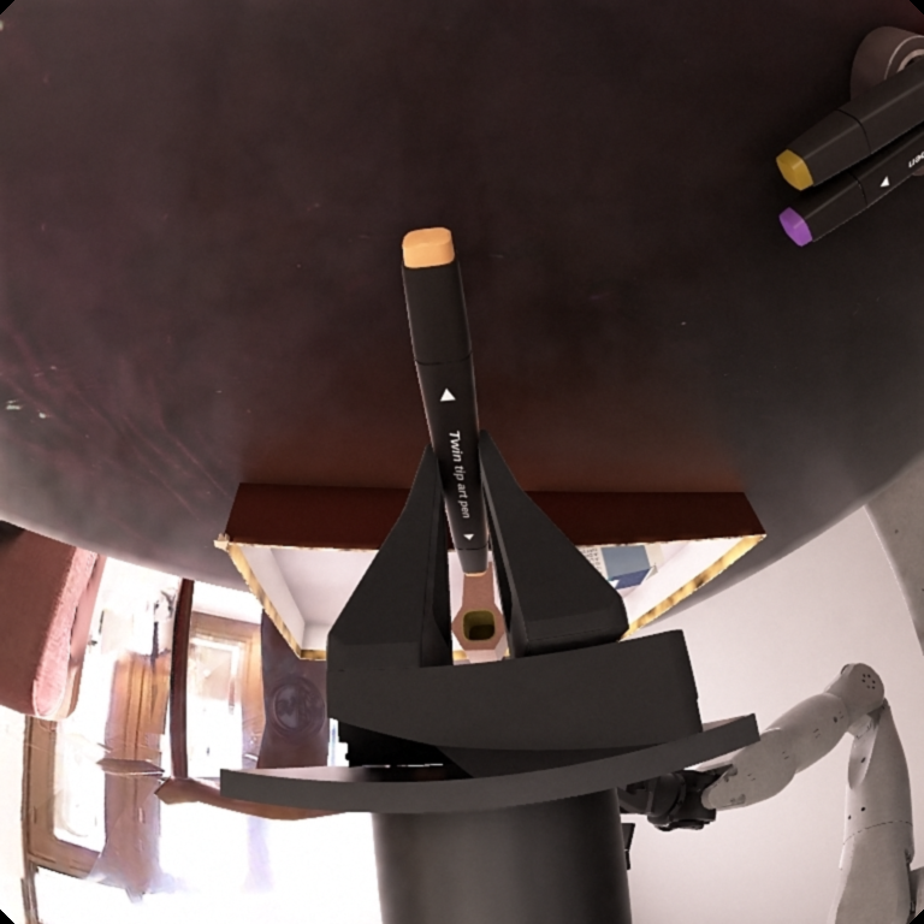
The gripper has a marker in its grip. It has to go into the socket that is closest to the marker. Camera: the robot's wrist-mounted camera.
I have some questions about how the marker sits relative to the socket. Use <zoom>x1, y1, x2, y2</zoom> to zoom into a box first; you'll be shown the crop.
<zoom>400, 500, 560, 660</zoom>
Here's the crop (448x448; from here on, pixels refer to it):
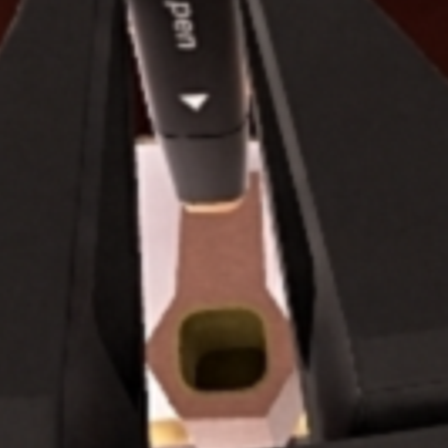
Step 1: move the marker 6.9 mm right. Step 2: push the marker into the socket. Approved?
No. That move goes the wrong way. Swing the marker's rear end 3 degrees left and 3 degrees to the near side, pivoting on its leading end. Move the marker 6.9 mm left. Then guide it straight in.
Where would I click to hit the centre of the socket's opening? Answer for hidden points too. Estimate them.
[222, 349]
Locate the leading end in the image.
[212, 185]
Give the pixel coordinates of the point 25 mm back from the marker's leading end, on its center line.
[201, 111]
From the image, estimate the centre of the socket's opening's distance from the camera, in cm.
29.1 cm
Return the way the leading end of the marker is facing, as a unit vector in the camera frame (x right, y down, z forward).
[0.09, 0.64, 0.76]
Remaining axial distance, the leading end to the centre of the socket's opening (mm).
Unclear from this far: probably 74 to 104 mm. A closer look would settle it.
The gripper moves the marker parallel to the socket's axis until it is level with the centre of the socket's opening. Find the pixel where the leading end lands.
[249, 335]
